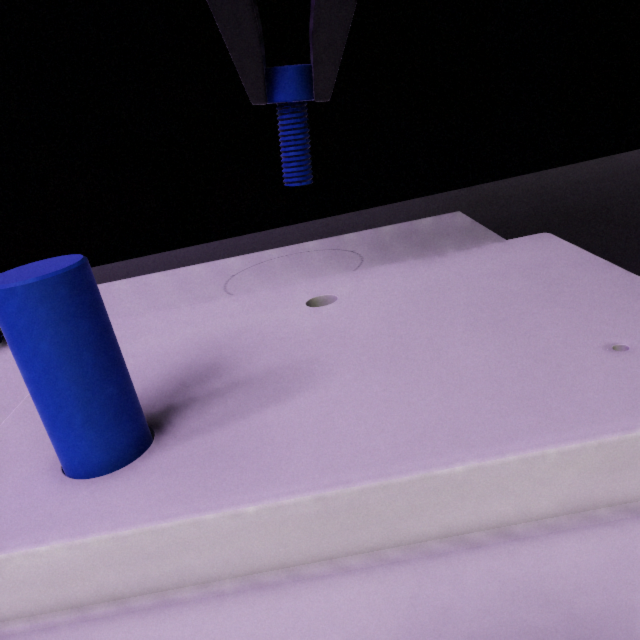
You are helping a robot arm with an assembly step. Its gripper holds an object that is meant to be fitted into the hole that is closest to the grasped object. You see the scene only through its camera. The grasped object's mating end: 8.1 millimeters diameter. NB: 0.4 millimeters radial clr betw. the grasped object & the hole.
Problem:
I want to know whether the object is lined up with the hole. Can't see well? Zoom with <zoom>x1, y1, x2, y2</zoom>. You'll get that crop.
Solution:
<zoom>110, 0, 450, 340</zoom>
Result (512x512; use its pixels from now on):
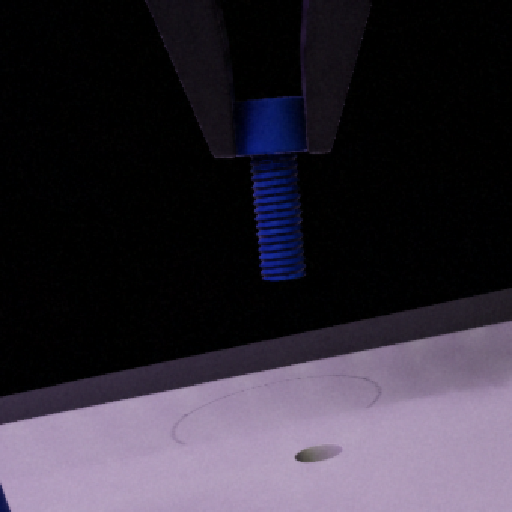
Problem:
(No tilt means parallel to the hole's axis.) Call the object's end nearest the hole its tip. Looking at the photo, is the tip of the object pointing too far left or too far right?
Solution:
It's pointing too far left.
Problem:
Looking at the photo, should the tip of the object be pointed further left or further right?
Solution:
It should be pointed further right.
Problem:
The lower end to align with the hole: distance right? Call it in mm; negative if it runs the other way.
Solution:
-0.2
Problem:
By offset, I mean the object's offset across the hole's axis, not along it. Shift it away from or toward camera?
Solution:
Toward
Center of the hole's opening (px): (318, 452)
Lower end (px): (283, 276)
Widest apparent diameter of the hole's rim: 47 px
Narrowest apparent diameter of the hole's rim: 16 px
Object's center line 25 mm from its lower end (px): (270, 122)
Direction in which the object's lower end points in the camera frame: [0.07, 0.93, 0.37]
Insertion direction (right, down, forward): [0.19, 0.91, 0.36]
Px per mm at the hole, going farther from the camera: 1.8
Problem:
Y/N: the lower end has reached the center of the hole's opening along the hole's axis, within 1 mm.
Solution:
No
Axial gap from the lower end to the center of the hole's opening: 32.8 mm
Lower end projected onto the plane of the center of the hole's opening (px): (318, 448)
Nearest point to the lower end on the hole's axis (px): (282, 278)
